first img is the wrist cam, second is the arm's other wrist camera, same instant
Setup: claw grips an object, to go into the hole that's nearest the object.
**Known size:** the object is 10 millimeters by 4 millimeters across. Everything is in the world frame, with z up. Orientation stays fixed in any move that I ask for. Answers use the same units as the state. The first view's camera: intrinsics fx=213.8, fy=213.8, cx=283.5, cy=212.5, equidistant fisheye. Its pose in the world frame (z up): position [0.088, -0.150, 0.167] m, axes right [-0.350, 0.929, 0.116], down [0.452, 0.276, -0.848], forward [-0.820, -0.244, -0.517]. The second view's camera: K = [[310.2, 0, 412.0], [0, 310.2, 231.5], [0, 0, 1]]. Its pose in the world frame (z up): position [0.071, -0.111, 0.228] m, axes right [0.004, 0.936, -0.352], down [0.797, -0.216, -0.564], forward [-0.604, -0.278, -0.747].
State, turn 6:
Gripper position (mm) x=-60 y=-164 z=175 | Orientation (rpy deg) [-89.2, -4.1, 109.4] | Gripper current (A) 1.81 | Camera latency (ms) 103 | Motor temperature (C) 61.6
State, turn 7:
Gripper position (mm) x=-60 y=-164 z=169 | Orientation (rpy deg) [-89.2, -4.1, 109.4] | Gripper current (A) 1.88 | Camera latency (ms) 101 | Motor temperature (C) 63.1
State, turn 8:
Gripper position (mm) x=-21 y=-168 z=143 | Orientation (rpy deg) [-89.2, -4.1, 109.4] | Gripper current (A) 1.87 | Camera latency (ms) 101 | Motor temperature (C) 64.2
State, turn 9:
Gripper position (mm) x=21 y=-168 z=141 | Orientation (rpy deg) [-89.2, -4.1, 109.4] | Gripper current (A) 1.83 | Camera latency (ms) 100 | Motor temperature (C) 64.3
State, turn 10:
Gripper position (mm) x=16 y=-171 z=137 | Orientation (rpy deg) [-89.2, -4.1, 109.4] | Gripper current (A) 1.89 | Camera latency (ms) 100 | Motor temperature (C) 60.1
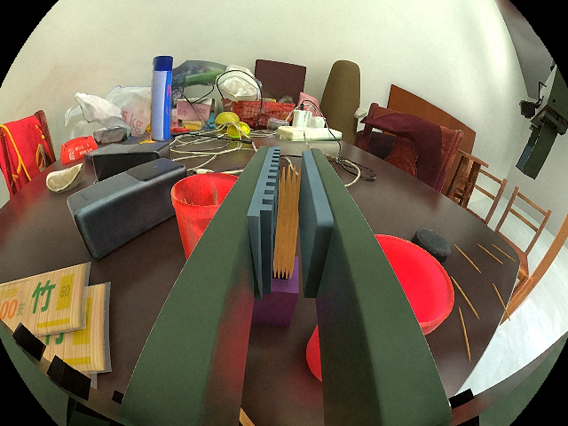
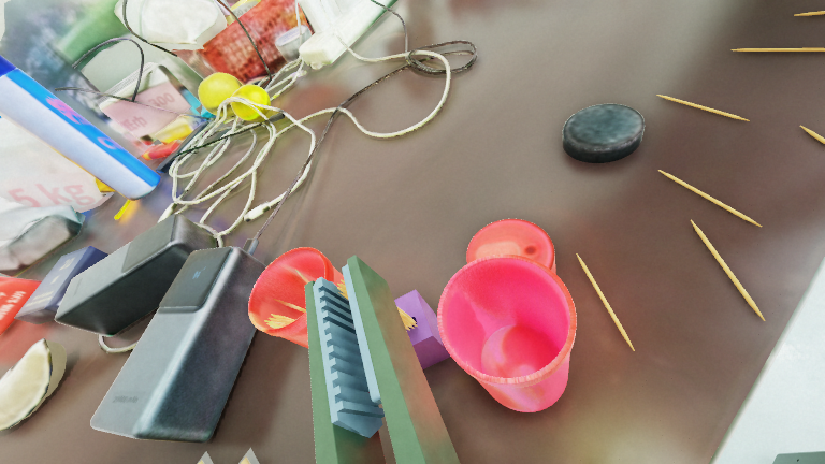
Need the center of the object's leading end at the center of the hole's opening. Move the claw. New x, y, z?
x=12 y=-174 z=134
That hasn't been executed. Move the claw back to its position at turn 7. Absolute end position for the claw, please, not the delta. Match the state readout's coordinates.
x=-60 y=-164 z=169
